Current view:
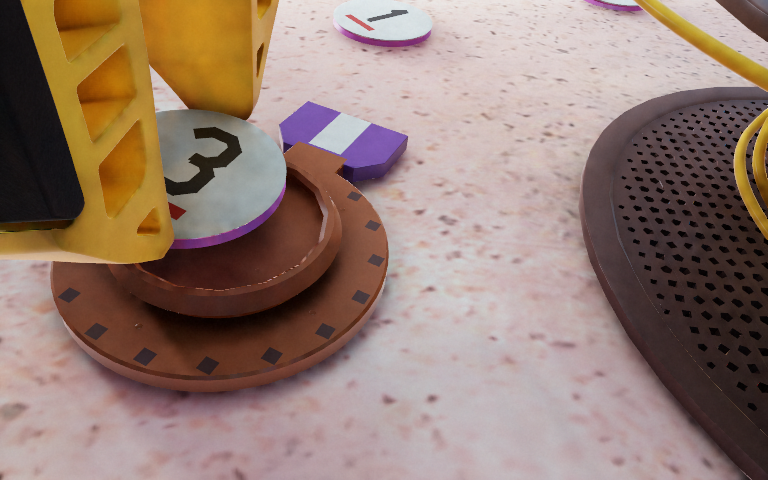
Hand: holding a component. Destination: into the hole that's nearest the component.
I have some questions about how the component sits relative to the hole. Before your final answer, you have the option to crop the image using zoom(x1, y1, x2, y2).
zoom(0, 0, 470, 470)
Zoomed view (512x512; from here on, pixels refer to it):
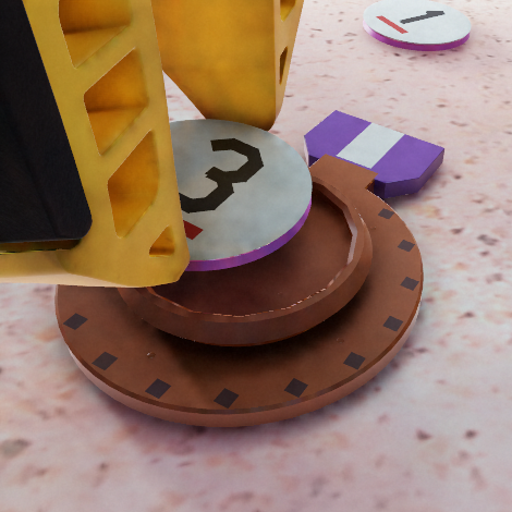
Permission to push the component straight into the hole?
Not yet. Swing the component's top 2° left and 4° away from the camera, pivoting on its bottom. Shift the component 6 mm right and 5 mm towards the camera. Then slide it straight in.
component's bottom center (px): (206,194)
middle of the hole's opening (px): (246,233)
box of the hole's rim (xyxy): [130, 170, 353, 313]
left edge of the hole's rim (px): (129,247)
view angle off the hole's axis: 49°
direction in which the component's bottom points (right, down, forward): [-0.16, 0.67, 0.72]
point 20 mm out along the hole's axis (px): (236,147)
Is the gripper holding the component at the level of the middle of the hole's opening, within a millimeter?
no
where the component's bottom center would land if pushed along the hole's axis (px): (210,221)
